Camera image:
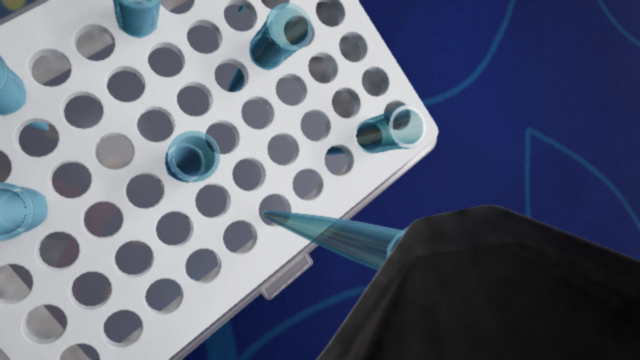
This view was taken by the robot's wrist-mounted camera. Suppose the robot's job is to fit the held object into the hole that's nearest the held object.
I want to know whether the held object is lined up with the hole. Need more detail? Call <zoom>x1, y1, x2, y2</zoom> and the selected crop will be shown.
<zoom>200, 150, 330, 280</zoom>
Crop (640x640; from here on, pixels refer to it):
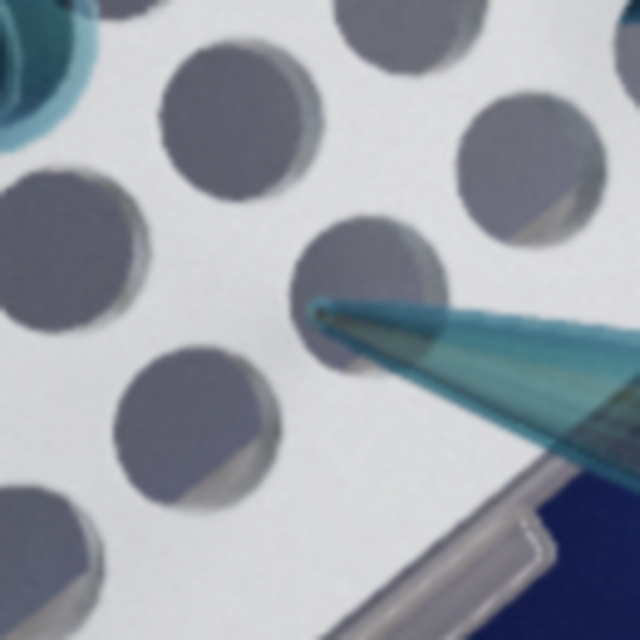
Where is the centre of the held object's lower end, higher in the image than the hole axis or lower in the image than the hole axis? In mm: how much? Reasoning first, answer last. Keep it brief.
Leading end at [320, 312], hole at [369, 296]
Gap along the axis ≈ 0.2 mm
Pushed straight in, it lands at [318, 312]
Its miss has a component of 15.6 px down in the image
Scale that way ≈ 20.67 px/mm
Offset = 15.6 / 20.67 = 0.8 mm
Answer: lower, 0.8 mm
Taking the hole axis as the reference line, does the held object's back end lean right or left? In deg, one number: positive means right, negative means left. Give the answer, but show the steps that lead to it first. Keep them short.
Leading end at [320, 312]
20 mm back along its center line: [517, 372]
If it were straight, that would be at [443, 322]
The difference has a component of 77.8 px right
At about 23.31 px/mm, that's 77.8 / 23.31 = 3.3 mm
Its back end leans asin(3.3 / 20) = 9° that way, so its leading end points left
Answer: 9
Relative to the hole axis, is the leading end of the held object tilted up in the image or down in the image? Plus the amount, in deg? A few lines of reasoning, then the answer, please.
Leading end at [320, 312]
20 mm back along its center line: [517, 372]
If it were straight, that would be at [443, 322]
The difference has a component of 51.2 px down in the image
At about 24.56 px/mm, that's 51.2 / 24.56 = 2.1 mm
Its back end leans asin(2.1 / 20) = 6° that way, so its leading end points up in the image
Answer: up, 6 degrees
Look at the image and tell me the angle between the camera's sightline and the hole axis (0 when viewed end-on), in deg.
16 degrees
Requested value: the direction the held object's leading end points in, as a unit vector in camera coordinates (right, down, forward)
[-0.50, -0.06, 0.86]
